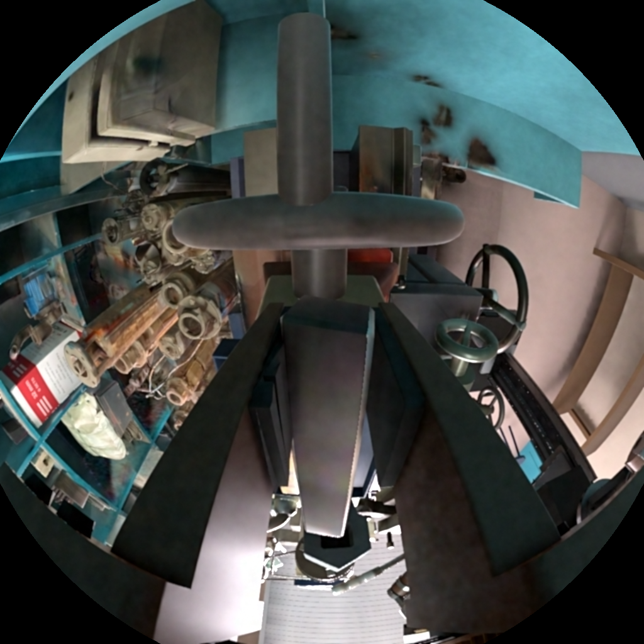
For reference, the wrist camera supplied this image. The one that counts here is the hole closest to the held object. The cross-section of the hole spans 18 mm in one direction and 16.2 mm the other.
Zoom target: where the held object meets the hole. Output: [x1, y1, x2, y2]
[280, 420, 410, 550]
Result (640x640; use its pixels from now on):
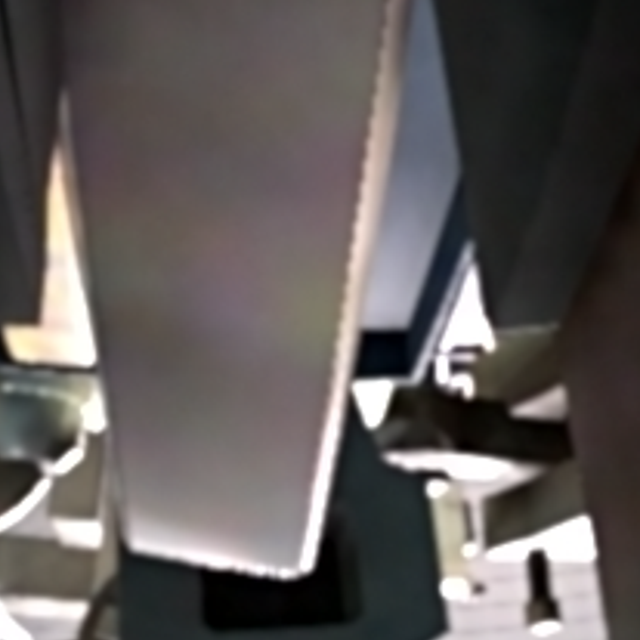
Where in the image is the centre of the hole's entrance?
[279, 566]
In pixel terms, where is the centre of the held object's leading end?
[229, 498]
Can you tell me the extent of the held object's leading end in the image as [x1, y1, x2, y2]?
[119, 416, 332, 581]
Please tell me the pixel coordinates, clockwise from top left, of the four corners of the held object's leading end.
[157, 416], [332, 444], [307, 581], [119, 549]
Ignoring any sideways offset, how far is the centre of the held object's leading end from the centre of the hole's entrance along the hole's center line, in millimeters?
Can't tell exactly when looking along the axis: about 28 to 44 mm. A side view would settle it.
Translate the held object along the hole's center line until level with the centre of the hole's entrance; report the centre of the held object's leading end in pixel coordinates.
[224, 567]
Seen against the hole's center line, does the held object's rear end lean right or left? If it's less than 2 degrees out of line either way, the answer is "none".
none
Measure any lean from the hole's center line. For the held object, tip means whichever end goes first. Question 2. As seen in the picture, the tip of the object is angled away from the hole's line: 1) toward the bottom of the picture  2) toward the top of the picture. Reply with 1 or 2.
1
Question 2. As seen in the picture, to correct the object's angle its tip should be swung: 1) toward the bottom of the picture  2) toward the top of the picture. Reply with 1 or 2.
2
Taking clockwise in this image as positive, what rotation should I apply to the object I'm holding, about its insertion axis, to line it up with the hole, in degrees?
-13.8°
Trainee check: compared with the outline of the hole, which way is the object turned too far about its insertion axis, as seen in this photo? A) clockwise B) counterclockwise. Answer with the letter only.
A
